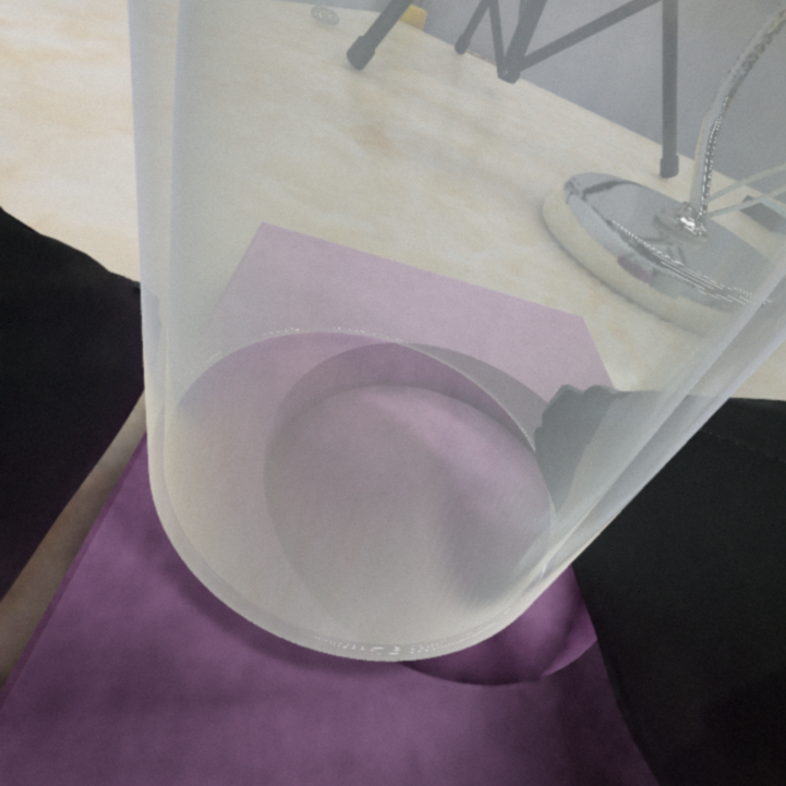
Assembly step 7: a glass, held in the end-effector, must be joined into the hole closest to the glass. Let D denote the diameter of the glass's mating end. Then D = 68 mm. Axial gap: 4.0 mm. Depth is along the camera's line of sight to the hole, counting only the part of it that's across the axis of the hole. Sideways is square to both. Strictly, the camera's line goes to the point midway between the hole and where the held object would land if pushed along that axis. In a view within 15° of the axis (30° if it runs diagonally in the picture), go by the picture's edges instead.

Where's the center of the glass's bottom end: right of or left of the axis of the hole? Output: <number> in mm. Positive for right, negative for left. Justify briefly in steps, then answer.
Lower end at (376, 444), hole at (456, 467)
Gap along the axis ≈ 4.0 mm
Pushed straight in, it lands at (371, 457)
Its miss has a component of 80.1 px left
Scale that way ≈ 5.48 px/mm
Offset = 80.1 / 5.48 = 14.6 mm
=> -14.6

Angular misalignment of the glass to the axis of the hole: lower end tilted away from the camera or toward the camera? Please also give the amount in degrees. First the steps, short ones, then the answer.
If it were straight, the glass would be seen about 40° from end-on
It's seen about 45° from end-on
Its rear end leans 45 - 40 = 5° away from the camera, so its lower end points toward the camera
=> toward, 5°

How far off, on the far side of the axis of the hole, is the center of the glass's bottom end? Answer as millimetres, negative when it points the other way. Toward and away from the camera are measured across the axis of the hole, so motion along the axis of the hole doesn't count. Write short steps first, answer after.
Lower end at (376, 444), hole at (456, 467)
Gap along the axis ≈ 4.0 mm
Pushed straight in, it lands at (371, 457)
Its miss has a component of 33.8 px toward the camera
Scale that way ≈ 4.26 px/mm
Offset = 33.8 / 4.26 = 7.9 mm
=> -7.9

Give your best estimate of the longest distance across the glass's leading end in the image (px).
419 px

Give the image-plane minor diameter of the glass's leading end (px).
321 px

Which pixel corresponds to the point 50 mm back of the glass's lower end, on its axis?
(493, 140)

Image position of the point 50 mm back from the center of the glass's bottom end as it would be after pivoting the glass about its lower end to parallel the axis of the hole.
(504, 154)
